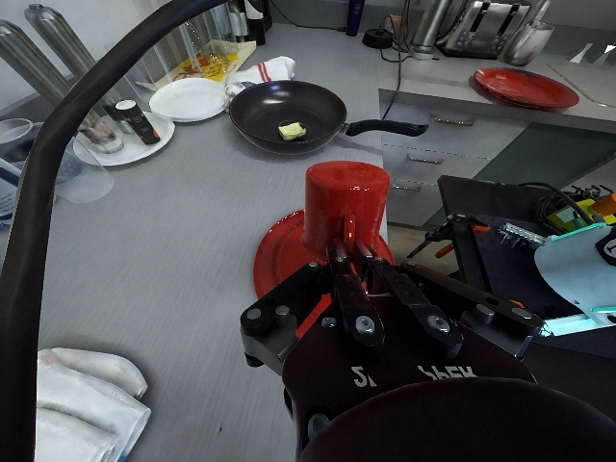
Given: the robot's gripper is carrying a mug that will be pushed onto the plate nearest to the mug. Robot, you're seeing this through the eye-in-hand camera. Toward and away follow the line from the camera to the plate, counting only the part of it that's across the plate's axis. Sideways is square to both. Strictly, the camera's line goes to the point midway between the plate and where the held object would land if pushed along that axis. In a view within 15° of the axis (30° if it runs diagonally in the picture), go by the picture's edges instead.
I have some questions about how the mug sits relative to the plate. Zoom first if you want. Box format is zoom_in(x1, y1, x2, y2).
zoom_in(190, 130, 440, 380)
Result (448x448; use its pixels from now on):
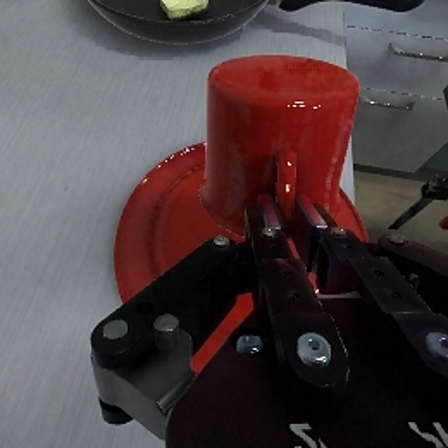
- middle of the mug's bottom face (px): [267, 194]
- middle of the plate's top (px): [246, 234]
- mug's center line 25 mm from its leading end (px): [271, 162]
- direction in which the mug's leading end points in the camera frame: [0.00, 0.82, 0.57]
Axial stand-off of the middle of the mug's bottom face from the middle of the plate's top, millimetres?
Can't tell exactly from this far: probably 78 to 112 mm. A closer look would settle it.
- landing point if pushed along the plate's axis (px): [247, 246]
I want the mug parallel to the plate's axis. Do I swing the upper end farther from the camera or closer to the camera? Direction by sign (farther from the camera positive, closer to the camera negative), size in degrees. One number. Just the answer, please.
-23
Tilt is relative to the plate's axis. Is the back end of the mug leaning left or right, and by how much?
Left, 12°
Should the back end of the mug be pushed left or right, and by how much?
Right, 12°
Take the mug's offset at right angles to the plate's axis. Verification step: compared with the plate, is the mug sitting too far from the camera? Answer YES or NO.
NO
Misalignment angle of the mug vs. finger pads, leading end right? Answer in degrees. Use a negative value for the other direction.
0
